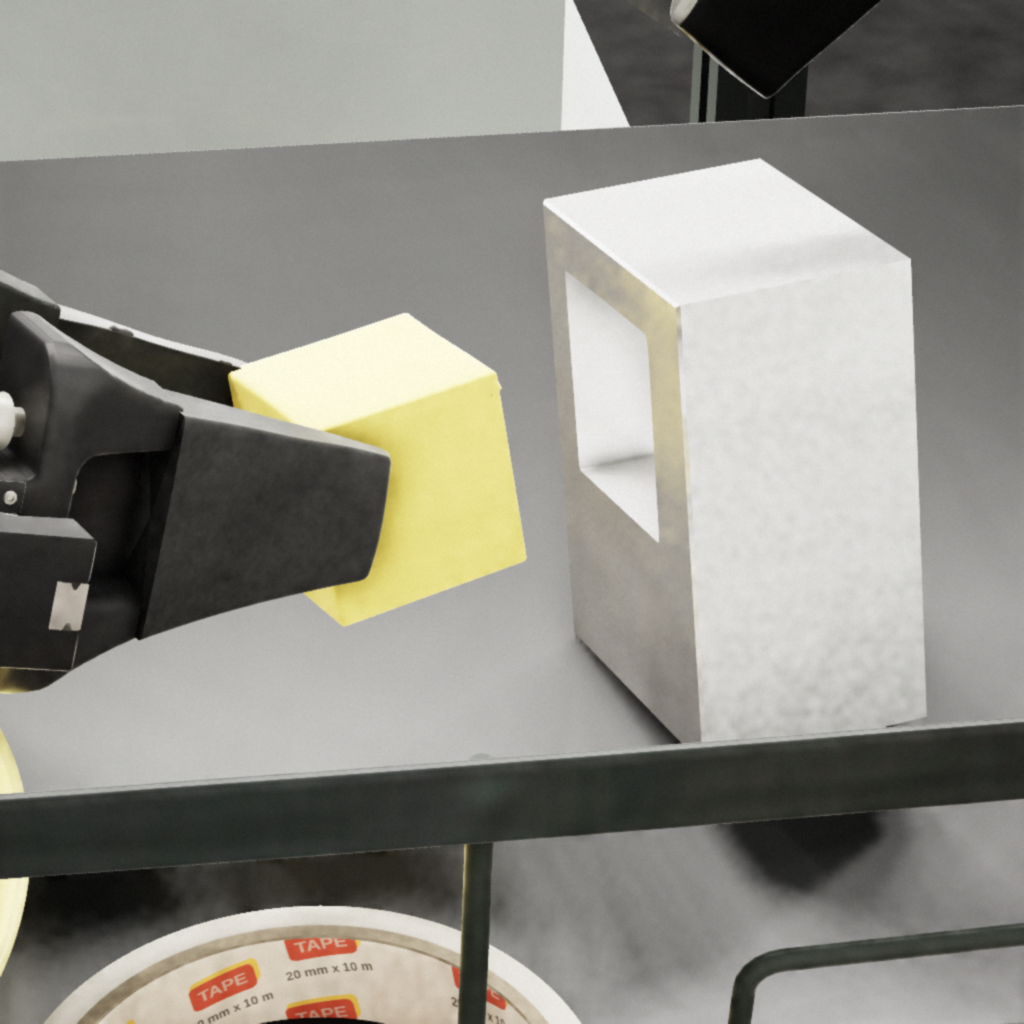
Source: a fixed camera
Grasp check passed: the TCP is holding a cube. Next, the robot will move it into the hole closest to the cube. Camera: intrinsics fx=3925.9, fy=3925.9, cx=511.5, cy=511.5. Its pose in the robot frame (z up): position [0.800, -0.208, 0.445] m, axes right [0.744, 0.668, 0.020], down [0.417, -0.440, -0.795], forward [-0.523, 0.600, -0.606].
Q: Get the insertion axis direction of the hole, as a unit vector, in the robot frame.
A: [0.46, 0.89, 0.00]
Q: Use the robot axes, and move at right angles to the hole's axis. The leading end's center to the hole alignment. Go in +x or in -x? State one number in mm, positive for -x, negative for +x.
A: 0
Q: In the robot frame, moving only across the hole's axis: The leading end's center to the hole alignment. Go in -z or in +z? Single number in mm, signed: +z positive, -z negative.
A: 0
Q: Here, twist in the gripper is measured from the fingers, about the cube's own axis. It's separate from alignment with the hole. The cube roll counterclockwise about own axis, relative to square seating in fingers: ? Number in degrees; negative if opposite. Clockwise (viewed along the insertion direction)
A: +1
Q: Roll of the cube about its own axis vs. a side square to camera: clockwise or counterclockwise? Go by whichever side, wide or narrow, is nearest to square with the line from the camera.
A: clockwise
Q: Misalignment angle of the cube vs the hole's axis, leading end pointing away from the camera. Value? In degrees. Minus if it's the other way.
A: +4
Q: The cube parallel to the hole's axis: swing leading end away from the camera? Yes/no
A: no
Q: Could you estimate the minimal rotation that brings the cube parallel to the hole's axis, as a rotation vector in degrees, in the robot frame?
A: [-3, 1, -7]
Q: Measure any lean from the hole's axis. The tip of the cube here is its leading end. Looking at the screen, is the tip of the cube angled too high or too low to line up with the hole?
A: Too high
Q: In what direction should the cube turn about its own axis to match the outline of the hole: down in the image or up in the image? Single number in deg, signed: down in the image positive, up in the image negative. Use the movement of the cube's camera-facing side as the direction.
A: -1
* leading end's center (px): (468, 434)
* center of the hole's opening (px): (611, 404)
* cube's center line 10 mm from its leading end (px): (415, 452)
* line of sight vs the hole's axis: 71 degrees
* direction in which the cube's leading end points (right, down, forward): [0.88, -0.31, 0.35]
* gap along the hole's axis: 26 mm
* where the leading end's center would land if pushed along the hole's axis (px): (612, 404)
